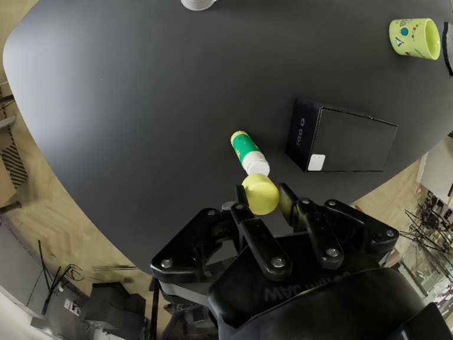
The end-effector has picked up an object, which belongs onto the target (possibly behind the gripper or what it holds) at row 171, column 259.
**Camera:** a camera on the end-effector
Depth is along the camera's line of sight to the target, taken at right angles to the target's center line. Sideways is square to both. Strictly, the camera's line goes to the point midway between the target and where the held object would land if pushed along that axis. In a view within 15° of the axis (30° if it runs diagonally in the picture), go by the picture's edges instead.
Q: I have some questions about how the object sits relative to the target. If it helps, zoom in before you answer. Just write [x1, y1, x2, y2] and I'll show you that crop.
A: [210, 120, 310, 220]
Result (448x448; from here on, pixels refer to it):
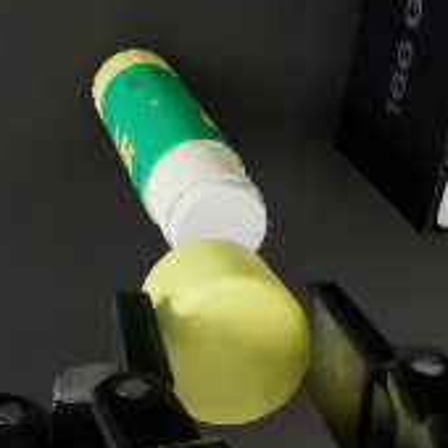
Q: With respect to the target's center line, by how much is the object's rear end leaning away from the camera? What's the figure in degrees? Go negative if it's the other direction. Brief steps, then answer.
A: Leading end at (209, 306)
20 mm back along its center line: (226, 338)
If it were straight, that would be at (235, 360)
The difference has a component of 21.1 px toward the camera
At about 3.8 px/mm, that's 21.1 / 3.8 = 5.6 mm
Its rear end leans asin(5.6 / 20) = 16° that way, so its leading end points away from the camera
Answer: -16
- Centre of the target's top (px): (221, 231)
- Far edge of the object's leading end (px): (240, 361)
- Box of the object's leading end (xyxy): [139, 238, 277, 370]
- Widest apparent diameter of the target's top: 98 px
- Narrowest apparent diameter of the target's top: 82 px
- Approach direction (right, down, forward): [-0.14, -0.46, 0.87]
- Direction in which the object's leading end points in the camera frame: [-0.03, -0.23, 0.97]
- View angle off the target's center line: 34°
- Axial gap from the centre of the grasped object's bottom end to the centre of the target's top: 32.2 mm
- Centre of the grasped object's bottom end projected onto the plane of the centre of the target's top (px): (173, 236)
